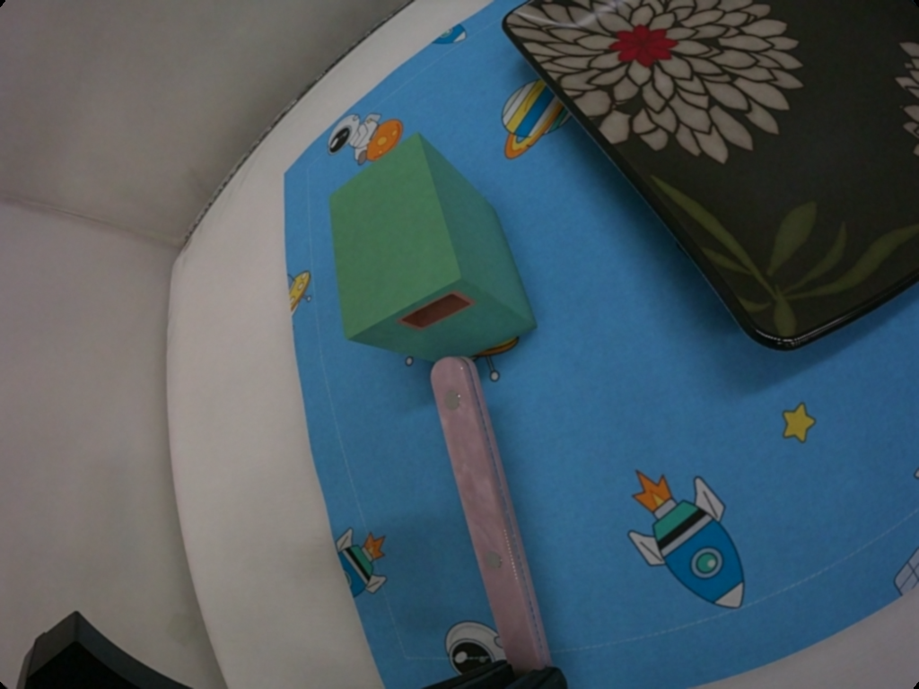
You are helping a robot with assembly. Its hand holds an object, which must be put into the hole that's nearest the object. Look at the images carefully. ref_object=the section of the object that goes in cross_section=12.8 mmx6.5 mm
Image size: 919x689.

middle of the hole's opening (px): (435, 311)
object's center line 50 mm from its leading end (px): (494, 531)
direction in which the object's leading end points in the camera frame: [-0.25, -0.94, 0.23]
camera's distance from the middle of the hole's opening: 11.0 cm
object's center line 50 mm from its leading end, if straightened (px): (495, 534)
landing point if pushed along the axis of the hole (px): (439, 319)
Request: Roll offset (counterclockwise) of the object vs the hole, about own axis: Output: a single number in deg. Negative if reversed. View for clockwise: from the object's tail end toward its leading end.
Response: 13.1
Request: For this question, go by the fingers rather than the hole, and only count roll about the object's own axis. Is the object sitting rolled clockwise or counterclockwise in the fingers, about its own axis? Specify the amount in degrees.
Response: counterclockwise, 6.3 deg
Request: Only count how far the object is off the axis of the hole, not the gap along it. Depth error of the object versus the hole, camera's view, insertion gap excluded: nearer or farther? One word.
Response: farther
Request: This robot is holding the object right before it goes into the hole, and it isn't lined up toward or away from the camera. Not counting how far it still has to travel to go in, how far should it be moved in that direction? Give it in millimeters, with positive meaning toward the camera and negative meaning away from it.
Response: +5.5 mm
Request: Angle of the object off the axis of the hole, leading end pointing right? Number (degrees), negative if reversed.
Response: 0.0
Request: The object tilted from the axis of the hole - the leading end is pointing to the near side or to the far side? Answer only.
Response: near side
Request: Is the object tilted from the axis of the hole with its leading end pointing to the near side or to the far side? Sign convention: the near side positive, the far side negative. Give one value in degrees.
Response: 6.0
